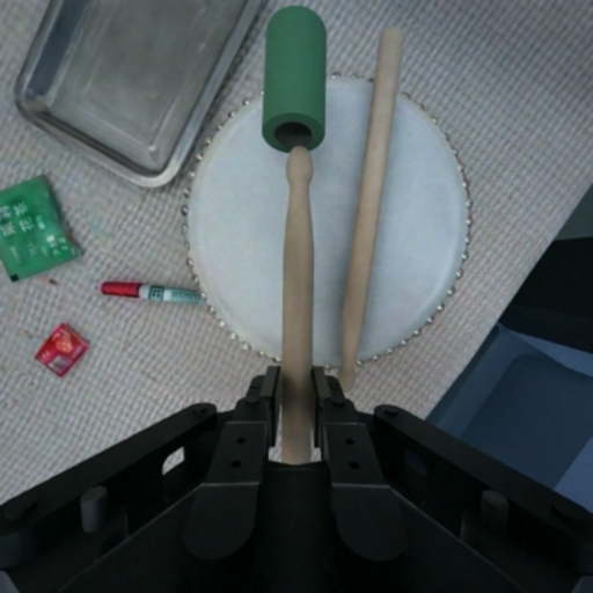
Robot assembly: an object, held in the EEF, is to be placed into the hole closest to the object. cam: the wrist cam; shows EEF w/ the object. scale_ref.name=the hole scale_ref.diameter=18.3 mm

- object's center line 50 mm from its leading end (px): (298, 251)
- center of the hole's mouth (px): (293, 135)
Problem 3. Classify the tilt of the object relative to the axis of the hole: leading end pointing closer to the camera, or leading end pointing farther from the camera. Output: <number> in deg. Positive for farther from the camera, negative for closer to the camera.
-9.6
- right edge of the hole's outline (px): (312, 136)
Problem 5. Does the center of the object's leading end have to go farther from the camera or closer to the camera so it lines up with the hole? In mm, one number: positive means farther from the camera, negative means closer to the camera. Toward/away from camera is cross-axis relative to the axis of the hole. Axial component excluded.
-0.1
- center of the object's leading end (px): (299, 147)
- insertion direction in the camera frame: [0.03, -0.99, 0.10]
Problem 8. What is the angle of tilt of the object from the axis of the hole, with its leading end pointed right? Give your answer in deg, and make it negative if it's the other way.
-1.2
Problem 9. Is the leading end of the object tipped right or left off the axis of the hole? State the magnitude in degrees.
left, 1.2°
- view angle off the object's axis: 66.5°
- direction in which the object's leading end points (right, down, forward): [0.01, -1.00, -0.06]
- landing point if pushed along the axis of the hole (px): (300, 135)
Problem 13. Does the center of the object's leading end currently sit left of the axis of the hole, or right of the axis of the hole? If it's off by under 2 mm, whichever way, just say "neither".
right
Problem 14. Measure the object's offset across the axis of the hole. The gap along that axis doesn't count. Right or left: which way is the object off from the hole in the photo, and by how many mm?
Right, 3.2 mm
